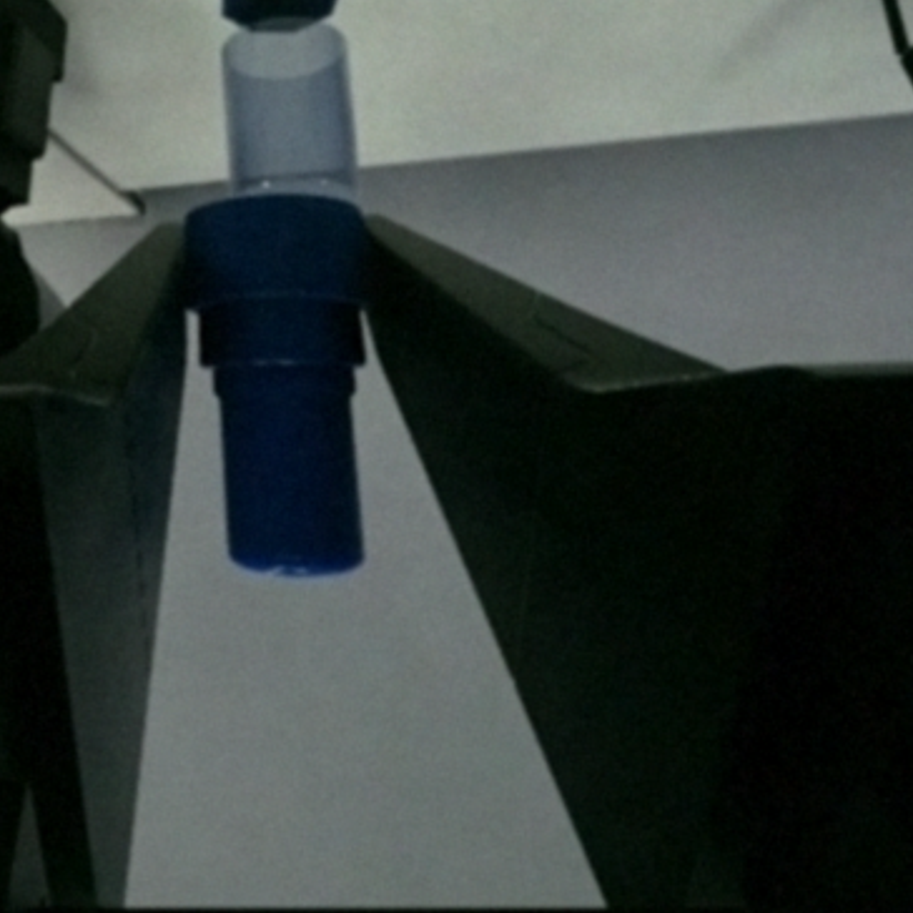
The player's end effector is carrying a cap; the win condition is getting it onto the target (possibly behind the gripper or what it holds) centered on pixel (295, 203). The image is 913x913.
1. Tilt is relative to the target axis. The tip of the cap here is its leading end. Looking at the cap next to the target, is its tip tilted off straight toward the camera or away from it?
Its tip is tilted off toward the camera.

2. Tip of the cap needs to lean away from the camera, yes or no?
Yes

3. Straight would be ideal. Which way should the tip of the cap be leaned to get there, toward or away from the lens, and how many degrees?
Away from the lens, 2°

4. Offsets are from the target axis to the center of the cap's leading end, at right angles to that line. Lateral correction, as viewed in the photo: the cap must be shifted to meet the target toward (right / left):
Right

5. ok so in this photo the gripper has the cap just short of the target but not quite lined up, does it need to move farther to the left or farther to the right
farther to the right

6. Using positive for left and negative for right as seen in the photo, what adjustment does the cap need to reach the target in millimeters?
-3.9 mm
